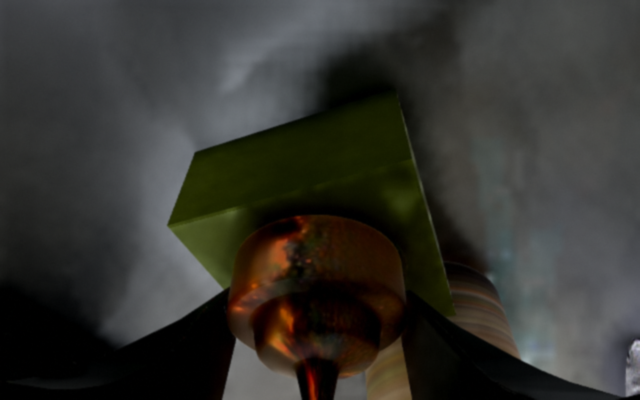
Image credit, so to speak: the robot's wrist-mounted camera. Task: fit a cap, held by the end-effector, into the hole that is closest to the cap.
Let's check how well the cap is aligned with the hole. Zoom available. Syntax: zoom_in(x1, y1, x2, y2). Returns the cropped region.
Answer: zoom_in(190, 60, 530, 400)
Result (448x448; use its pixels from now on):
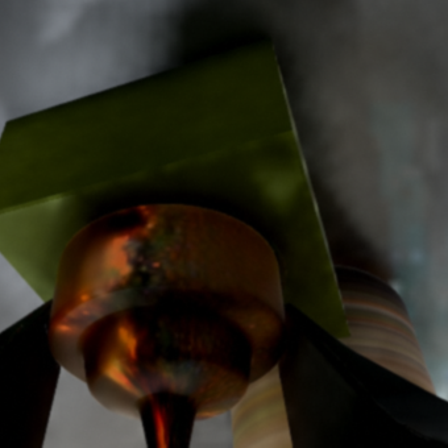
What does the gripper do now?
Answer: Tilt the cap's back end 2 degrees toward the camera, pivoting on its leading end. Shift the cap 2.7 mm right and 6.0 mm away from the camera. Then guide it straight in.
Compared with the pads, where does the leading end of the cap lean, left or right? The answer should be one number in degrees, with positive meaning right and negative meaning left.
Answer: -1
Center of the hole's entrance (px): (178, 282)
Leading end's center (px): (168, 276)
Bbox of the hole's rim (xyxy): [71, 207, 286, 339]
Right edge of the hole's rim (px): (285, 283)
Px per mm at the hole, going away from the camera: 2.2
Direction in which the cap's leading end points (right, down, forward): [0.01, -0.71, 0.71]
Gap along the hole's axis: 2.9 mm
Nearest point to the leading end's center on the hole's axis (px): (178, 290)
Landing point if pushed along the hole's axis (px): (168, 268)
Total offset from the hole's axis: 6.6 mm
